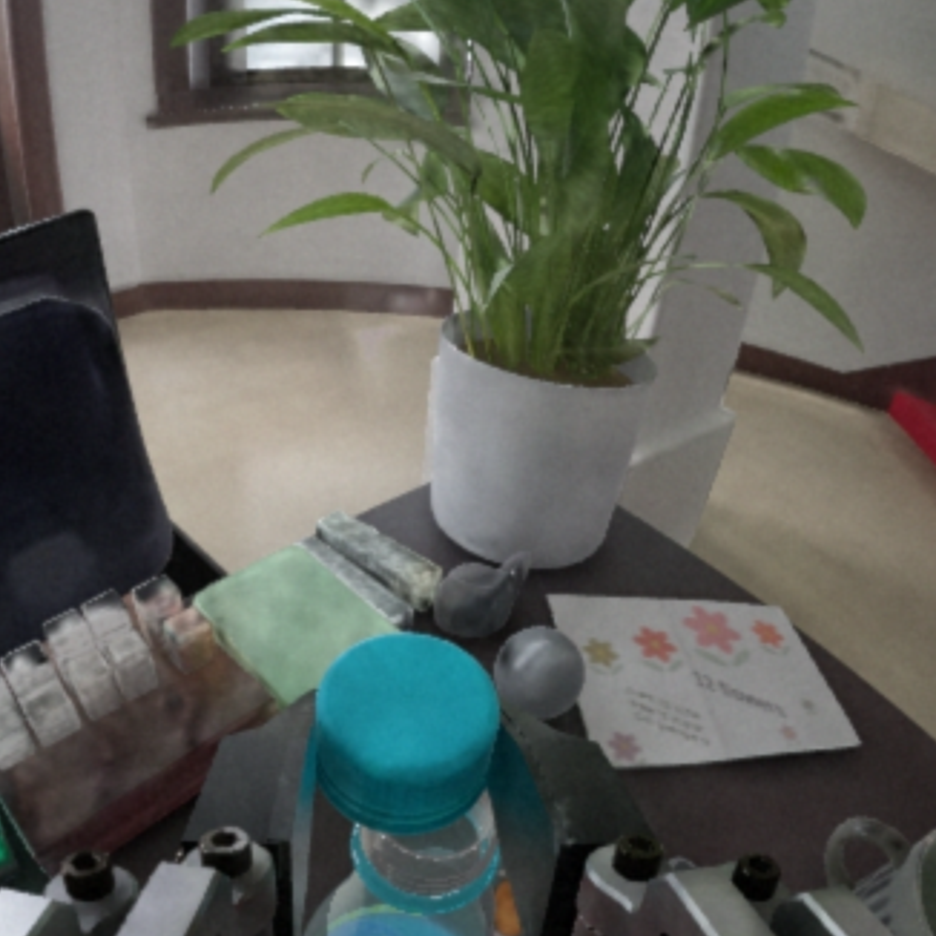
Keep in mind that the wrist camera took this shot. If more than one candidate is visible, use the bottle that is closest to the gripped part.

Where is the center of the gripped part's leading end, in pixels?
(401, 754)

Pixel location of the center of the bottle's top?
(434, 804)

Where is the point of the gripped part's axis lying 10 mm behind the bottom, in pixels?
(406, 723)

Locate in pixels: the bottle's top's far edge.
(442, 750)

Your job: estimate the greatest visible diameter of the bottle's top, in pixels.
133

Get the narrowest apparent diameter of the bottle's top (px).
113

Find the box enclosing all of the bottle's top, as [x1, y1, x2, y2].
[368, 749, 500, 864]

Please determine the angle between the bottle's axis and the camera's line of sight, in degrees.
32

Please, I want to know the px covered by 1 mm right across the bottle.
5.6

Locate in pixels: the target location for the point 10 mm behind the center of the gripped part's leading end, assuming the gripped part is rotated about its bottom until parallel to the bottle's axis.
(406, 720)

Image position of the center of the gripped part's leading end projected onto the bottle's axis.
(438, 788)

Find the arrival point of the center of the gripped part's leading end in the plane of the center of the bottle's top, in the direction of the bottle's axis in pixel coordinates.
(399, 771)

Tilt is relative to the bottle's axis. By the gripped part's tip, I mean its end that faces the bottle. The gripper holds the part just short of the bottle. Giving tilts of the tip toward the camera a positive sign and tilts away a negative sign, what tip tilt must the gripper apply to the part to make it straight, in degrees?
+3°

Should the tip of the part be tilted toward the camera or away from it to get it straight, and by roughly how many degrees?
Toward the camera, 3°

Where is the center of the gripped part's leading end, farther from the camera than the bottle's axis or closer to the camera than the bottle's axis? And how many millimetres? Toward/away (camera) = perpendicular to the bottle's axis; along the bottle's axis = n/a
6 mm farther

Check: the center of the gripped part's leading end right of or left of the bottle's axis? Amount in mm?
7 mm left

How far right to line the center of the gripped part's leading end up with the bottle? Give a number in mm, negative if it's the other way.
7
